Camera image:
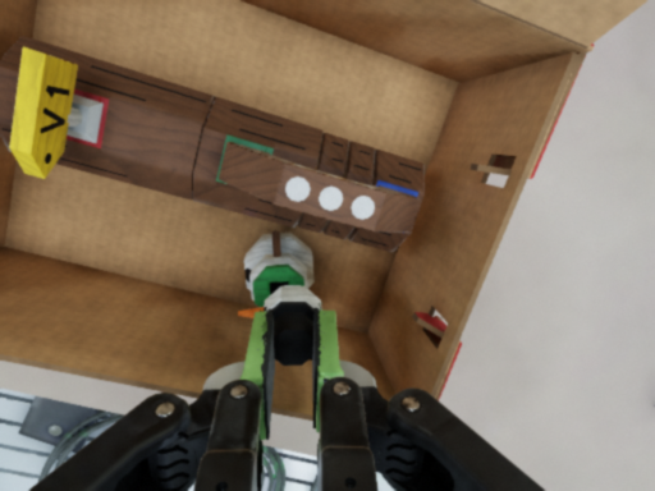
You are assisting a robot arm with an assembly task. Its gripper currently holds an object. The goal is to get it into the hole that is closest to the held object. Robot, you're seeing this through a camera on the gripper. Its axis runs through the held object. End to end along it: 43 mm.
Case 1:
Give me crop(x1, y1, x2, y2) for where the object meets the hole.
crop(240, 210, 370, 340)
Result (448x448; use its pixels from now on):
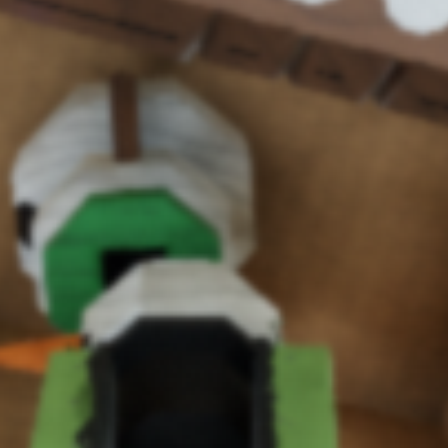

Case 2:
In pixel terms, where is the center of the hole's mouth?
(134, 281)

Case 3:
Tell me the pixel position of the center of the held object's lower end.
(179, 275)

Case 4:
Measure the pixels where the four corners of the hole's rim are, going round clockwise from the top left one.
(94, 250), (168, 244), (173, 311), (100, 318)

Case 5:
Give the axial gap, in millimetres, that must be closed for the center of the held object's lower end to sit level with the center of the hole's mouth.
6.5 mm

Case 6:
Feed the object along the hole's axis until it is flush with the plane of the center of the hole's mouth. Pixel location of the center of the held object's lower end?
(178, 258)

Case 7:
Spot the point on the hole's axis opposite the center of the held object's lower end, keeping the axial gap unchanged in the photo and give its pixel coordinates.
(134, 299)

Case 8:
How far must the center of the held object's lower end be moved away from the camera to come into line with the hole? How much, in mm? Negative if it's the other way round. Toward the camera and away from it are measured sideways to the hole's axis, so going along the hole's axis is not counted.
3.2

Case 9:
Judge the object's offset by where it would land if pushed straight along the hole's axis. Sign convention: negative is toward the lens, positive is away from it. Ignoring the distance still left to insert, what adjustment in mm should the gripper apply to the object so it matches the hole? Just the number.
3.2

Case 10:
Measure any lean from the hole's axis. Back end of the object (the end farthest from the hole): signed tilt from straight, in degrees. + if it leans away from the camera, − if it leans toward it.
9°

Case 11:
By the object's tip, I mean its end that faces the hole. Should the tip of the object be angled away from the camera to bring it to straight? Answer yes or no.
yes

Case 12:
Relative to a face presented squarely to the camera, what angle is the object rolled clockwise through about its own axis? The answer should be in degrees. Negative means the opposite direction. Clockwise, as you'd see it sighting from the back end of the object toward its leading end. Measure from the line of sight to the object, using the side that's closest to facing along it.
1
